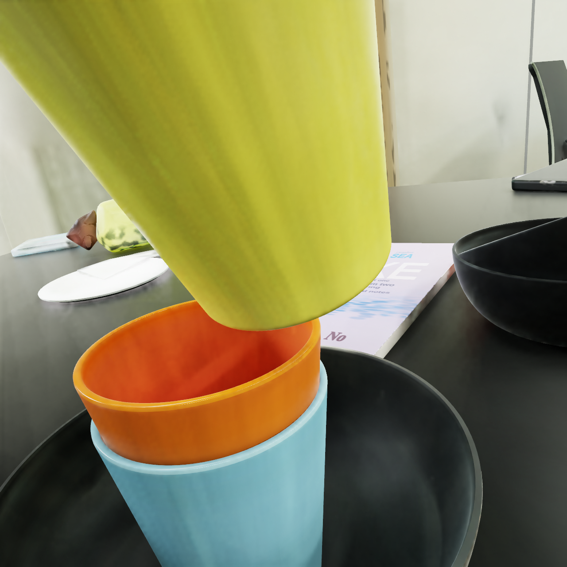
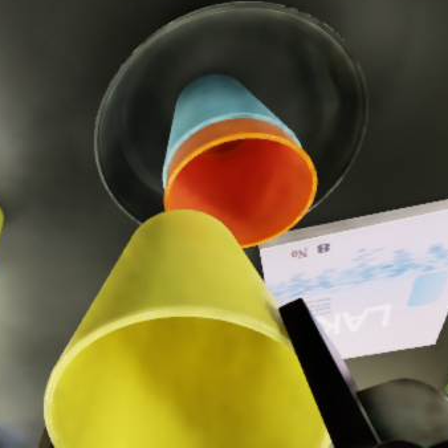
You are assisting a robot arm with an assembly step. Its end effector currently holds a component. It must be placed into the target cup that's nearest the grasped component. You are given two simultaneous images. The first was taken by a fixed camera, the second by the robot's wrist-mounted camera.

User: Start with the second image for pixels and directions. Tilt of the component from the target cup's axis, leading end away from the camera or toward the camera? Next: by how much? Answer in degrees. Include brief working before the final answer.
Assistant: If it were straight, the component would be seen about 51° from end-on
It's seen about 32° from end-on
Its tail end leans 51 - 32 = 19° toward the camera, so its leading end points away from the camera
Final answer: Away, 19°
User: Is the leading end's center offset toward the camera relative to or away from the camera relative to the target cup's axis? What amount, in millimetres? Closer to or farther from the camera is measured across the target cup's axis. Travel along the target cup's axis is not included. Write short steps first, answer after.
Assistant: The second image: leading end at (182, 258), target cup at (239, 199)
The first image: leading end at (294, 266), target cup at (200, 336)
Let g be the gap along the axis, d the offset away from the second image's camera, and s the offset to the right in the second image
s ≈ -33.6 mm
In the second image it looks 20.2 mm out along the axis: 0.68 g + 0.72 d + 0.1 s = 20.2
In the first image it looks 29.3 mm across the axis (right is positive): 0.79 d - 0.61 s = 29.3
Solving: g = 22.8 mm, d = 11.1 mm
Final answer: Away, 11.1 mm
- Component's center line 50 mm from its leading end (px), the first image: (221, 85)
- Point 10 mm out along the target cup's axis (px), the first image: (194, 308)
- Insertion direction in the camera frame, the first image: [0.14, 0.94, 0.32]
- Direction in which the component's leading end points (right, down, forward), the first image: [0.33, 0.78, 0.53]
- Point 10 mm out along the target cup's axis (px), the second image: (243, 213)
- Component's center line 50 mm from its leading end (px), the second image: (184, 334)
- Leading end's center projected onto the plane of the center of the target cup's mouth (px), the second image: (179, 225)
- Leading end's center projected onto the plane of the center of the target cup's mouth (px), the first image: (304, 338)
